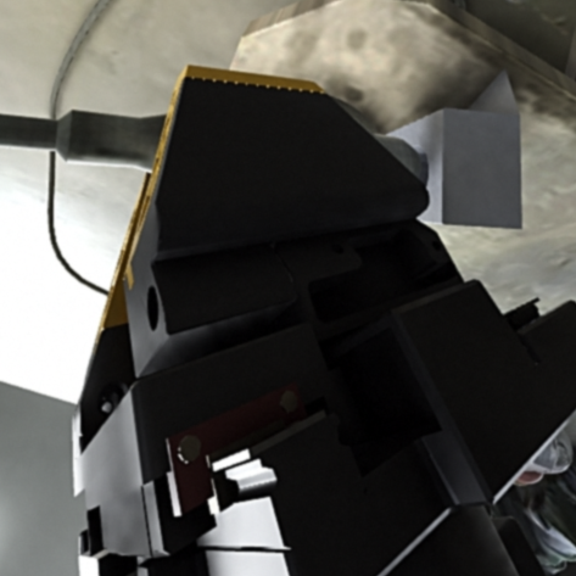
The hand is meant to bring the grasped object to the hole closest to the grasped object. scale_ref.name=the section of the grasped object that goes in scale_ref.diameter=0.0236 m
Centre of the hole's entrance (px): [414, 174]
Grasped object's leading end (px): [404, 166]
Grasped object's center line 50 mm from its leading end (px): [308, 158]
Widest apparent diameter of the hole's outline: 60 px
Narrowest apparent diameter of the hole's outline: 27 px
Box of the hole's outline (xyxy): [402, 144, 428, 203]
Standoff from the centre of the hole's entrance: 6.9 mm
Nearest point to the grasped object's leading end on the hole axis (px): [399, 173]
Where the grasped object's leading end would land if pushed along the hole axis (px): [419, 167]
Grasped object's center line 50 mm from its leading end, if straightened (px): [289, 156]
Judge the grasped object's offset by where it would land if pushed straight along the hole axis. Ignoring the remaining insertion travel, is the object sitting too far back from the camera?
No.
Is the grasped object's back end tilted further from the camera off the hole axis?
No
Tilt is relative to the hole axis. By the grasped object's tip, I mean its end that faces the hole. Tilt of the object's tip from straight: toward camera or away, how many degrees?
Away, 24°
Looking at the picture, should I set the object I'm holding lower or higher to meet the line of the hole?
lower
